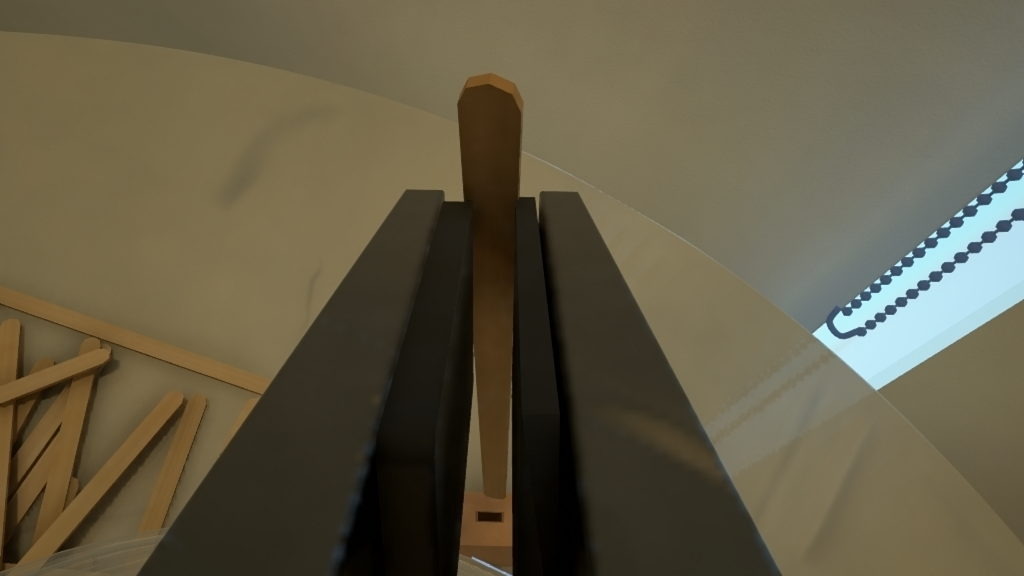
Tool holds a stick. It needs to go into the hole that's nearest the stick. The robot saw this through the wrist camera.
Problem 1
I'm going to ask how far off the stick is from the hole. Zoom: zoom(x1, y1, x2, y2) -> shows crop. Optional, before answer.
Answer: zoom(440, 450, 550, 560)
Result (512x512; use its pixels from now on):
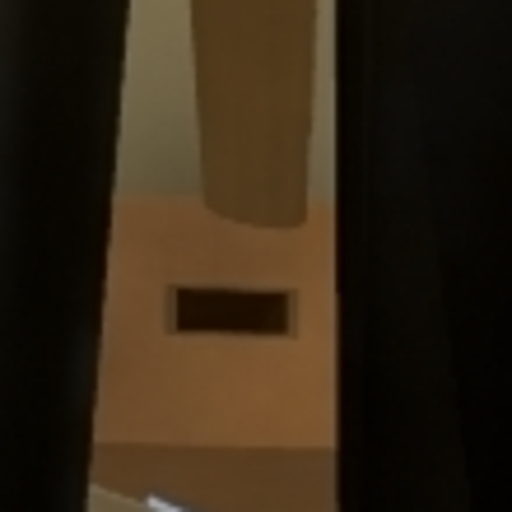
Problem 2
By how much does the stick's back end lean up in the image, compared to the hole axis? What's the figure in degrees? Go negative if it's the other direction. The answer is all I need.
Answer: -1.4
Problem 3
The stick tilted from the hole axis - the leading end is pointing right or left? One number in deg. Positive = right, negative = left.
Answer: 11.3
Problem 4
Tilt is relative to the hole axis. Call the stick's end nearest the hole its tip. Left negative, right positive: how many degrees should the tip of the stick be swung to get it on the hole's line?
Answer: -11.3°
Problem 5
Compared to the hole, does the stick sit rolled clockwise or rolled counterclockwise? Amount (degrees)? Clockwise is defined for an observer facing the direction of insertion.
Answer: 10.5° clockwise
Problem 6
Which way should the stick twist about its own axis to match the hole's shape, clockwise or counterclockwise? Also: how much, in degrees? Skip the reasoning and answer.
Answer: 10.5° counterclockwise
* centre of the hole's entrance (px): (232, 311)
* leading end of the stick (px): (257, 215)
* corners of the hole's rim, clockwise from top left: (177, 288), (287, 292), (287, 334), (176, 330)
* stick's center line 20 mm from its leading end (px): (255, 113)
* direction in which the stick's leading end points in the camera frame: [-0.02, 0.51, 0.86]
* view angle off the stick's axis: 13.9°
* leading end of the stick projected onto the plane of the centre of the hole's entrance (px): (188, 311)
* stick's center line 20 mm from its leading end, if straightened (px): (335, 106)
